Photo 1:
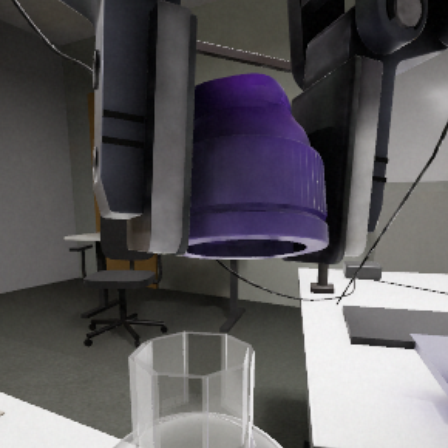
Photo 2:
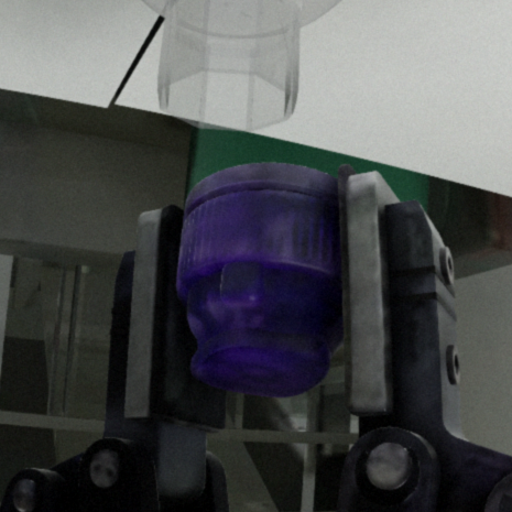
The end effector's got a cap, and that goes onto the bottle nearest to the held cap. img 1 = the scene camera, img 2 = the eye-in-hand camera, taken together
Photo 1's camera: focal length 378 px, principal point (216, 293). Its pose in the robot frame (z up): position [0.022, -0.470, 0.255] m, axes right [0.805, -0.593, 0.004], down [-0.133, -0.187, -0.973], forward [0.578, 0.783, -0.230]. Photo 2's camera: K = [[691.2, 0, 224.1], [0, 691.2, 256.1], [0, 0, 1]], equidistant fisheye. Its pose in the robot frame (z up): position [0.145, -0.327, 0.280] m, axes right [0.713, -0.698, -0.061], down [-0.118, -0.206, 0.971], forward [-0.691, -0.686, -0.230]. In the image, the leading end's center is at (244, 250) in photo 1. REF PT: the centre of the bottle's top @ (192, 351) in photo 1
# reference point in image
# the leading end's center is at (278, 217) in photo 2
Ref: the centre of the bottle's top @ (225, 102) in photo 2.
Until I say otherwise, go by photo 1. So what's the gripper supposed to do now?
Tilt the cap's rear end 15° toward the viewer, pivoting on its leading end. Shift the cap 10 mm to the left. Then guide it straight on.
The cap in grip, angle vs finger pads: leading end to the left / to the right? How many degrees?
0°
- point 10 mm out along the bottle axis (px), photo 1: (192, 305)
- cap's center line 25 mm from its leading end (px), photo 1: (242, 126)
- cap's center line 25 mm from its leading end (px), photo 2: (266, 354)
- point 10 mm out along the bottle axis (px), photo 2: (222, 153)
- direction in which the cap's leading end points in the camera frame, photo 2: [0.11, -0.88, 0.46]
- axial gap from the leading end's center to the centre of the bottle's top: 22 mm
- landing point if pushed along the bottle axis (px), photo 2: (282, 103)
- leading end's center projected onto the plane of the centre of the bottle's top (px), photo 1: (242, 352)
